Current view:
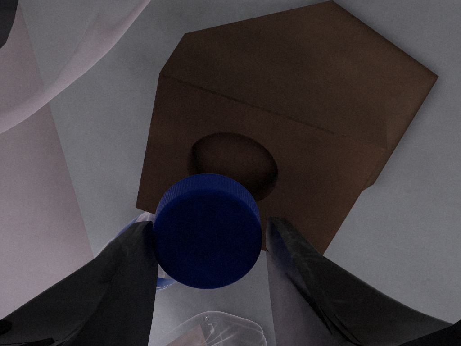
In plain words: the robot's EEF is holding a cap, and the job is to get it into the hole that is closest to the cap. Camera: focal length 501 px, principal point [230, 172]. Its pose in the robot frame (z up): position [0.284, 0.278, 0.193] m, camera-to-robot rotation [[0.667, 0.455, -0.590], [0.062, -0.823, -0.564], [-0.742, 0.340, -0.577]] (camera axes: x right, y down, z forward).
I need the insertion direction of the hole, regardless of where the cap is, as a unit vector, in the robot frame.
[-0.59, 0.11, -0.80]
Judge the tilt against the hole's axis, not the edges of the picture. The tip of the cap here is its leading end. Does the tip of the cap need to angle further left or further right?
Further right
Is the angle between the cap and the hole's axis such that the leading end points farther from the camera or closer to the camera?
farther
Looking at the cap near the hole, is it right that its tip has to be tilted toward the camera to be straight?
Yes
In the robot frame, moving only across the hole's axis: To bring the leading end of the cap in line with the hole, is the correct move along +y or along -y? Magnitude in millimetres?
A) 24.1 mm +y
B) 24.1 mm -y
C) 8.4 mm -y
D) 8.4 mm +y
C
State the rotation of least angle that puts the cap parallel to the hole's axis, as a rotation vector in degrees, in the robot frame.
[17, -12, -14]
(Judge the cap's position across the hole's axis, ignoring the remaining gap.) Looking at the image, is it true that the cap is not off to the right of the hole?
Yes
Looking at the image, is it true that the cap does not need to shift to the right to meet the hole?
No
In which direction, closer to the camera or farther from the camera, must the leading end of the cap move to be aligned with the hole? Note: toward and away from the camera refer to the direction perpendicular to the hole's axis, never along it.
farther
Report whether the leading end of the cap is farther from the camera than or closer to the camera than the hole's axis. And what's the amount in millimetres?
closer, 8.2 mm
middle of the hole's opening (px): [231, 170]
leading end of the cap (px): [207, 222]
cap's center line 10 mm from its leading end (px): [207, 238]
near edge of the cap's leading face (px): [220, 174]
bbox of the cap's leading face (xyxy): [154, 172, 259, 268]
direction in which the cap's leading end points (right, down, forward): [-0.03, -0.33, 0.94]
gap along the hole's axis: 34.3 mm
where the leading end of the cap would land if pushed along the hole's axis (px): [231, 151]
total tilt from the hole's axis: 25 degrees
